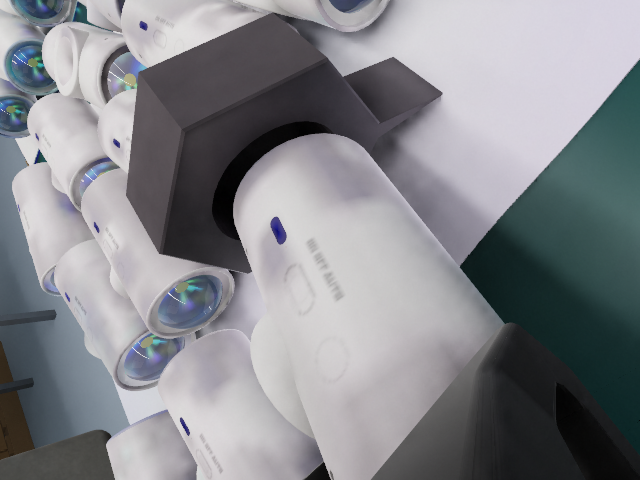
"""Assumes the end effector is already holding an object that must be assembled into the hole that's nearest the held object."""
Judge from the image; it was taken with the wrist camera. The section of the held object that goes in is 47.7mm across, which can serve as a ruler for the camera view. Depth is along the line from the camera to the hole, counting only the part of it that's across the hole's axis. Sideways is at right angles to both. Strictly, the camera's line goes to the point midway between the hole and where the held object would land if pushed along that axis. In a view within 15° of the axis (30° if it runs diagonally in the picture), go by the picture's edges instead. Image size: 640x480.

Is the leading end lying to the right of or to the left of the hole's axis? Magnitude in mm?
3.8 mm right
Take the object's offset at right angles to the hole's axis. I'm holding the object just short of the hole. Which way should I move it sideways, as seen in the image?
Left.
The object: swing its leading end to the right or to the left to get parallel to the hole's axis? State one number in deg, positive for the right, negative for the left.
-8
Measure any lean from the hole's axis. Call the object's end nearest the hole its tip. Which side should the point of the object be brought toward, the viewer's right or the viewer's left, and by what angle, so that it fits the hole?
The viewer's left, 8°
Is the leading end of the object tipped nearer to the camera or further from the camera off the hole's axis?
Further
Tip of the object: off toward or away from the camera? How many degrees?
Away, 12°
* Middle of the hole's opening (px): [280, 186]
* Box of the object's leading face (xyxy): [232, 131, 372, 251]
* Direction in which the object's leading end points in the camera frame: [-0.37, -0.68, 0.64]
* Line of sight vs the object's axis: 45°
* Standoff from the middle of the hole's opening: 9.5 mm
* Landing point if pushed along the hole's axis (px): [289, 179]
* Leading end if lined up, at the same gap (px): [296, 204]
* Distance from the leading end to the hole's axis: 3.8 mm
